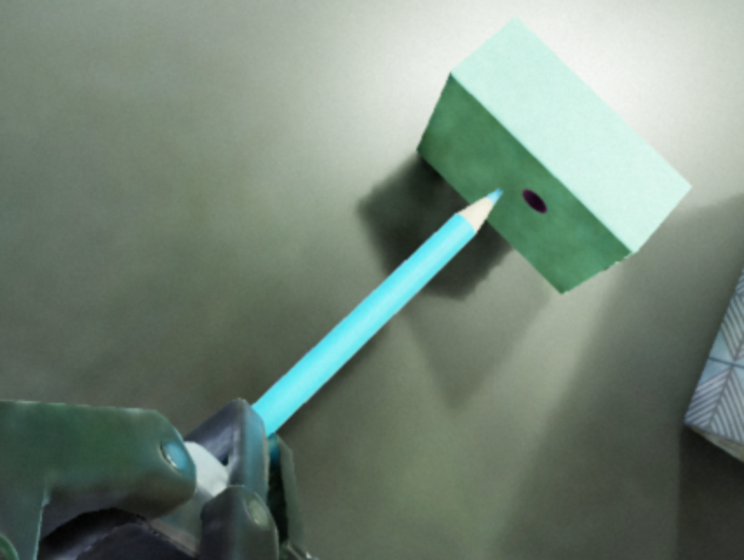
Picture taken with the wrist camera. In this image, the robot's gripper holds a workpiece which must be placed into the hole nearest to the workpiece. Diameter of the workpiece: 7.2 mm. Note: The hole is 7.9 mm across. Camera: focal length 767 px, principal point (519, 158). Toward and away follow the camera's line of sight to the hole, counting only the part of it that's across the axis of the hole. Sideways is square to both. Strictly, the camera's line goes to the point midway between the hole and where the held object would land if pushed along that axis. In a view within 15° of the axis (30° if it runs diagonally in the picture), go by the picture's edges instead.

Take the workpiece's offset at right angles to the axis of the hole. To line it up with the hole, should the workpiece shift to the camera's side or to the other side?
the other side
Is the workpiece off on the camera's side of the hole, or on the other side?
the camera's side
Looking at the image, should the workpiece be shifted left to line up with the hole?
No
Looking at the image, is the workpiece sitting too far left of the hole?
Yes
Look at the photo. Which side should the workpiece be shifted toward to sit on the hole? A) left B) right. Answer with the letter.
B
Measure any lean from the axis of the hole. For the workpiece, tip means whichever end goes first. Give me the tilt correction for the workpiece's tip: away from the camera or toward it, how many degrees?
Toward the camera, 3°
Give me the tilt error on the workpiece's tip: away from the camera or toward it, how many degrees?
Away from the camera, 3°
